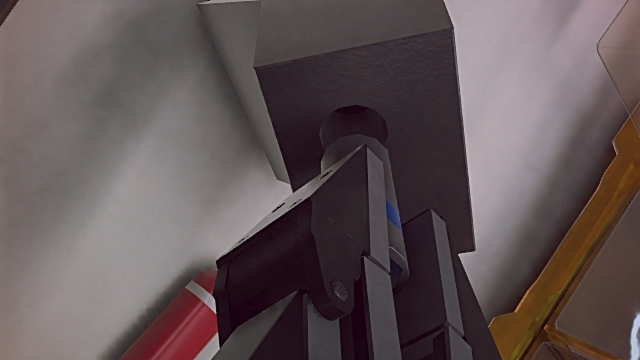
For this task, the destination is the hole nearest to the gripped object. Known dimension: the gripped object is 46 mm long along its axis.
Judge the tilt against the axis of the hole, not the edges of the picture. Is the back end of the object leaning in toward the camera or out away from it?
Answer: toward
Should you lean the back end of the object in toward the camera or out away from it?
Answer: away
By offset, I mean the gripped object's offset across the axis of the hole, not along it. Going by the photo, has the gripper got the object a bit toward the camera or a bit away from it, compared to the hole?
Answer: A bit away from the camera, 1 mm.
